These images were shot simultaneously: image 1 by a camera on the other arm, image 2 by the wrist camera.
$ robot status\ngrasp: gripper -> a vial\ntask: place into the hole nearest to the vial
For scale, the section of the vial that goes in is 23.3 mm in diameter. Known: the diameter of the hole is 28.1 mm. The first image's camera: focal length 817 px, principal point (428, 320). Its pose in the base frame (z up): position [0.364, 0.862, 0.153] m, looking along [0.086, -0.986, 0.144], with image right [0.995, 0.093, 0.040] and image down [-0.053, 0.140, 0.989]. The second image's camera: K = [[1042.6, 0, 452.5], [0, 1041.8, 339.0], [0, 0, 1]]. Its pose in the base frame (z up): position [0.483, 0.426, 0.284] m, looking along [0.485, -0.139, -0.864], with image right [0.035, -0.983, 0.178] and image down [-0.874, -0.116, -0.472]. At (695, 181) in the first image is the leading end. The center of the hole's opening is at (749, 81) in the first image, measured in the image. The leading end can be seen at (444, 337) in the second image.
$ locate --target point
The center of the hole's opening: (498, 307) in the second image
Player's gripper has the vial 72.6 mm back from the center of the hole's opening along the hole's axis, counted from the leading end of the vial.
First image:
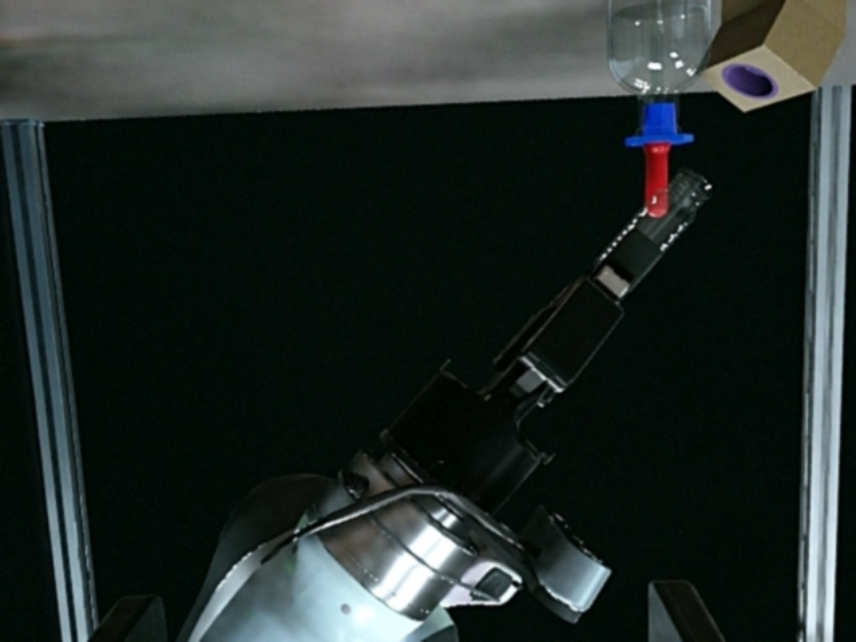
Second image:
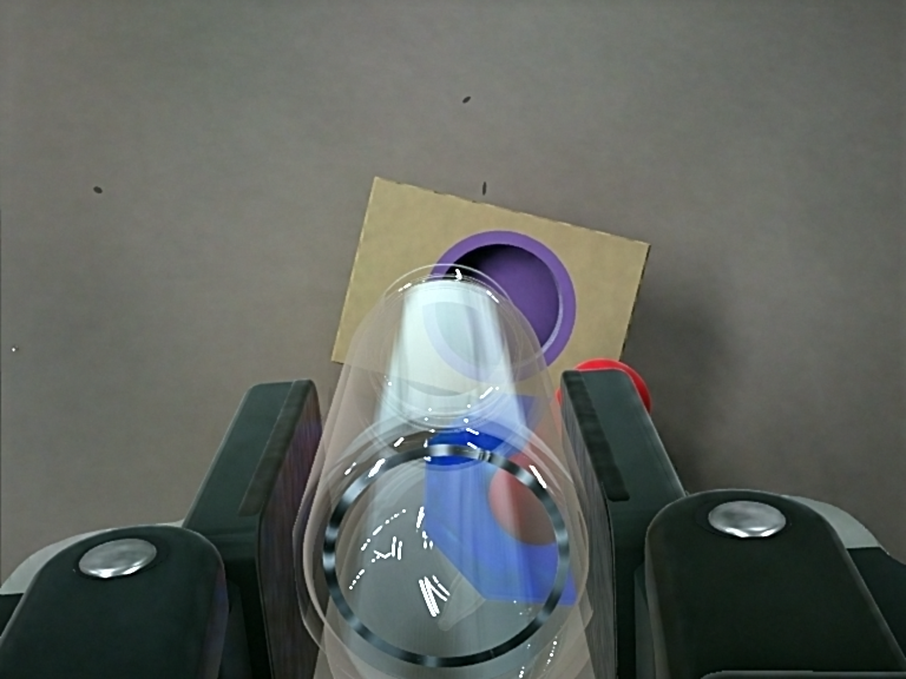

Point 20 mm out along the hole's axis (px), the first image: (734, 110)
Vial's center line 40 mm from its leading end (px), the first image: (650, 233)
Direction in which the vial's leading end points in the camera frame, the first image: [0.66, -0.75, 0.05]
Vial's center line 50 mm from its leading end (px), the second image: (445, 467)
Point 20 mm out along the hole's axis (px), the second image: (498, 311)
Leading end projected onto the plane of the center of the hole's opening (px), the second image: (463, 316)
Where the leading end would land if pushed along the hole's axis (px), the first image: (752, 75)

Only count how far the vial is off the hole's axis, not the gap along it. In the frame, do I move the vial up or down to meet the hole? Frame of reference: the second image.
up

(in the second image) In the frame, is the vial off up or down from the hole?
down

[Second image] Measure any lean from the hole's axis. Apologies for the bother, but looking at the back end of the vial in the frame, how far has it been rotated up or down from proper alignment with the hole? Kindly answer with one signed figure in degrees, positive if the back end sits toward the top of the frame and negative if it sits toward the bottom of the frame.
-12°

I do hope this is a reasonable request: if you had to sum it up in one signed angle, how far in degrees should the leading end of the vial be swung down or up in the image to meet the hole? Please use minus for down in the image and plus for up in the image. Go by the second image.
-12°

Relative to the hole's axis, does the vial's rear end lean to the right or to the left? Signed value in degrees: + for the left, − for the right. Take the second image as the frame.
-3

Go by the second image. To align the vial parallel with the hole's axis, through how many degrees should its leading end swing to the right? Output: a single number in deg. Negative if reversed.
+3
